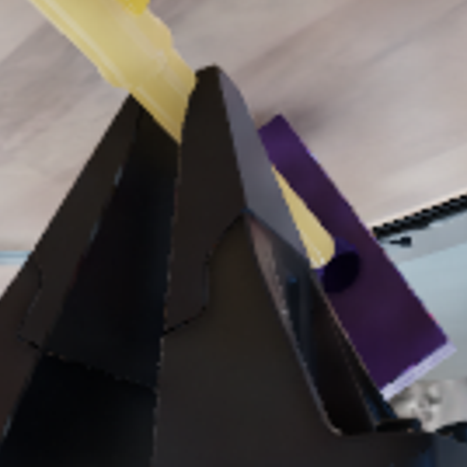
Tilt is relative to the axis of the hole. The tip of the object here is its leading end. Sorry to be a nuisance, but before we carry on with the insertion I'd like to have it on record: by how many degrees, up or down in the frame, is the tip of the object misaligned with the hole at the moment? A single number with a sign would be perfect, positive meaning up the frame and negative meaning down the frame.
-10°
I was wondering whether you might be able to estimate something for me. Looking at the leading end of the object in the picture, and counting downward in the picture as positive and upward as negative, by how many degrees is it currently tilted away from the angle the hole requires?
+10°
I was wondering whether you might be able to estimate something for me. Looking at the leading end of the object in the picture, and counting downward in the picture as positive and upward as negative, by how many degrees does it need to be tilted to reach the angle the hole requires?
-10°
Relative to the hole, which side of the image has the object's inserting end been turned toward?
Right
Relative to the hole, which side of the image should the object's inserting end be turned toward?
Left
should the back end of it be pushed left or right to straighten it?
right
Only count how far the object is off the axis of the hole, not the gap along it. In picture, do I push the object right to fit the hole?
Yes
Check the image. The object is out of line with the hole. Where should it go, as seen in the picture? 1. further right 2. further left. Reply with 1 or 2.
1
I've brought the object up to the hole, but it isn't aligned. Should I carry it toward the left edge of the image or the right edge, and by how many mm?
The right edge, 1.8 mm
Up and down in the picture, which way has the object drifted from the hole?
Up
